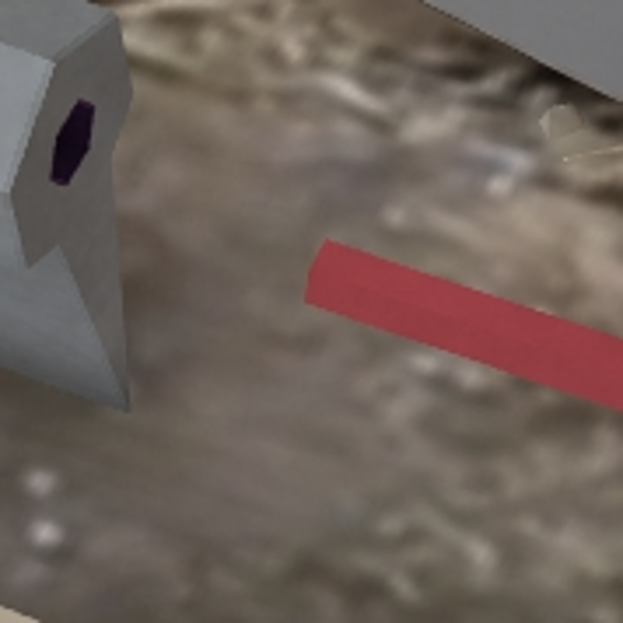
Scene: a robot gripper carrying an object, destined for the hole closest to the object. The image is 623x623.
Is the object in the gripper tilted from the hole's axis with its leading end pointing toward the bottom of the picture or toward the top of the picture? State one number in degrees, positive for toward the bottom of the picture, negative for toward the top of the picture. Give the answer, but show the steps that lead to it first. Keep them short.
Leading end at [320, 272]
20 mm back along its center line: [556, 352]
If it were straight, that would be at [555, 356]
The difference has a component of 4.2 px toward the top of the picture
At about 13.11 px/mm, that's 4.2 / 13.11 = 0.3 mm
Its tail end leans asin(0.3 / 20) = 1° that way, so its leading end points toward the bottom of the picture
Final answer: 1
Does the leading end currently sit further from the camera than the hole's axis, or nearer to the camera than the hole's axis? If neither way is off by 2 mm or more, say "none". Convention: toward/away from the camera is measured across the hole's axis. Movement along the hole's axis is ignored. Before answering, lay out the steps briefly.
Leading end at [320, 272], hole at [72, 142]
Gap along the axis ≈ 22.0 mm
Pushed straight in, it lands at [71, 183]
Its miss has a component of 12.4 px further from the camera
Scale that way ≈ 4.56 px/mm
Offset = 12.4 / 4.56 = 2.7 mm
Final answer: further
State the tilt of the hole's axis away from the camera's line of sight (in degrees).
69°
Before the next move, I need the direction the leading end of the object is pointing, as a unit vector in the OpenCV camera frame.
[-0.88, -0.31, 0.37]
